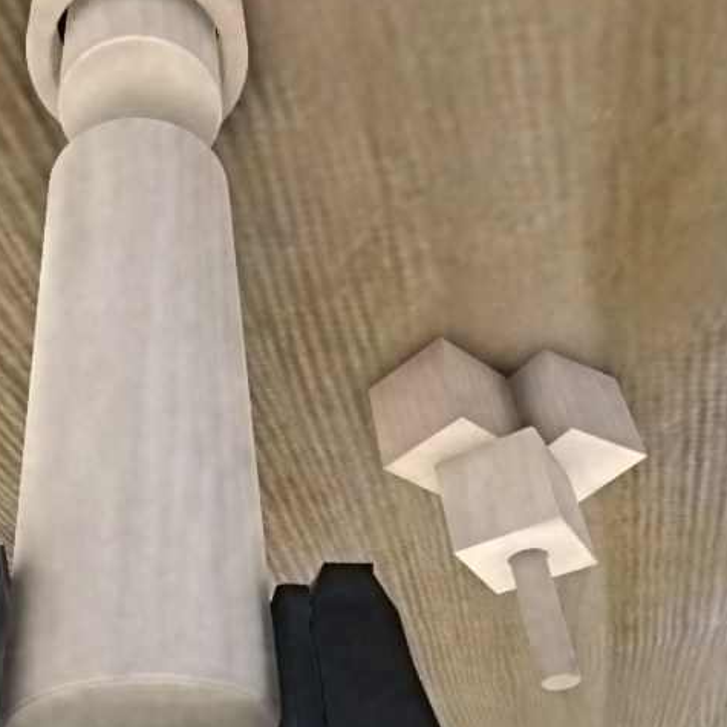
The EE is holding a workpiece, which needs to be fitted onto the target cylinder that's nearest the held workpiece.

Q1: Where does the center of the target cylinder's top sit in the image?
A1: (140, 115)
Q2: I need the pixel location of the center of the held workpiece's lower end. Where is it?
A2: (139, 195)
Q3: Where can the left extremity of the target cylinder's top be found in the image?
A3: (56, 111)
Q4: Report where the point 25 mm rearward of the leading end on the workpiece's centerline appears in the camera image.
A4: (139, 300)
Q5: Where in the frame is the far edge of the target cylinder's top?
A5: (139, 183)
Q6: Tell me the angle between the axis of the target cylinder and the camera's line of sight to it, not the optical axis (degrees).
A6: 33 degrees
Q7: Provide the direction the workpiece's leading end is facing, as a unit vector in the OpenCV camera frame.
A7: [-0.06, -0.78, 0.62]
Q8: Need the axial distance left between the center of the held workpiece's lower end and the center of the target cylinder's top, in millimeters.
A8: 18.3 mm
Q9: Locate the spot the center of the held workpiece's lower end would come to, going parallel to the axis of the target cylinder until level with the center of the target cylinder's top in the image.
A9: (140, 131)
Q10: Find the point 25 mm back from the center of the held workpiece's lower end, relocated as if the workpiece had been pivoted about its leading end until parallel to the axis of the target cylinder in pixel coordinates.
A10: (138, 301)
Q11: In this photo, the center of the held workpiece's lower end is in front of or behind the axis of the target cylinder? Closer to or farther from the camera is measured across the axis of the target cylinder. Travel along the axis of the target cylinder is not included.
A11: Behind
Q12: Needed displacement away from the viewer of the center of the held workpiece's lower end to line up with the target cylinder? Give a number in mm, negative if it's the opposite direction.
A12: -3.2
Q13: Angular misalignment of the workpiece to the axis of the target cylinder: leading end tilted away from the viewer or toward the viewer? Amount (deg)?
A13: Away, 1 degree
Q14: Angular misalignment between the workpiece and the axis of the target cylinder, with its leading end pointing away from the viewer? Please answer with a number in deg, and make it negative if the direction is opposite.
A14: 1
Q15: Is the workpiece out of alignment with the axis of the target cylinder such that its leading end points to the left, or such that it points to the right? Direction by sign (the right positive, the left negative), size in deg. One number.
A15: 0
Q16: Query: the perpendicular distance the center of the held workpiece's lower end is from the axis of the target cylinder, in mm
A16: 3.2 mm
